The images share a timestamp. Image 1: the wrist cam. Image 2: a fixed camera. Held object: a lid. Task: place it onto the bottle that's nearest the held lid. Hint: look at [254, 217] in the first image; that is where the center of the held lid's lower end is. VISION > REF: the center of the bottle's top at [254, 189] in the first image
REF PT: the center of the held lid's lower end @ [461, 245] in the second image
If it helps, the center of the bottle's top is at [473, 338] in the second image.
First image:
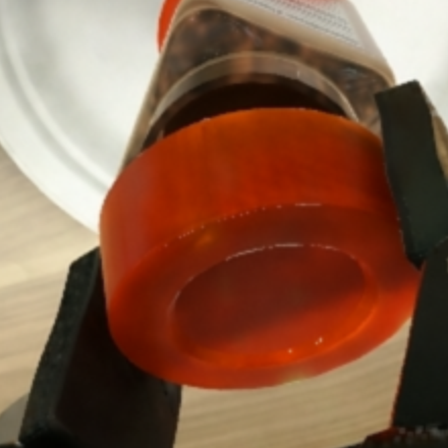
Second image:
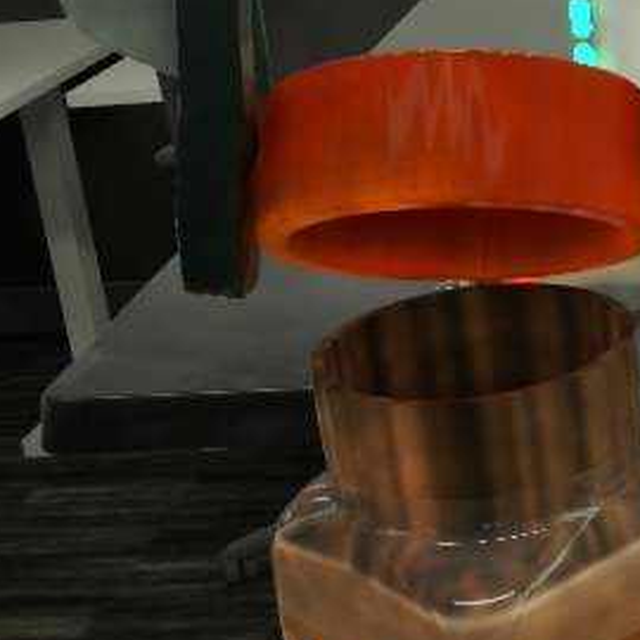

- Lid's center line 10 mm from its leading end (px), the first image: [265, 273]
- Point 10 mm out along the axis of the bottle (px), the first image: [254, 214]
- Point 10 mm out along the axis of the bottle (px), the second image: [462, 255]
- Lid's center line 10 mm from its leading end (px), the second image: [460, 158]
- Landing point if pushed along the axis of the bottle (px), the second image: [473, 338]
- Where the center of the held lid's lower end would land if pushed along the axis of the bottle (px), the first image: [254, 189]
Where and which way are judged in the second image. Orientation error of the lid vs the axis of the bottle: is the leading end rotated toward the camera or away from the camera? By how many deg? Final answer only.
29° toward
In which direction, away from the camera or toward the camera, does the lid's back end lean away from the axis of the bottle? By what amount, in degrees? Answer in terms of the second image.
29° away
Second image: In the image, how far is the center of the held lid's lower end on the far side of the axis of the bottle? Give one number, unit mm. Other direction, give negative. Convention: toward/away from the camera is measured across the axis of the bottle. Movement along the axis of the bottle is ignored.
0.0
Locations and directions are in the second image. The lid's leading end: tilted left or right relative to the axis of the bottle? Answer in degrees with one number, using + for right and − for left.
-7
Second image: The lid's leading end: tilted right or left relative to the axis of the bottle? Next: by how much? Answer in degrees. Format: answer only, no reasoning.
7° left
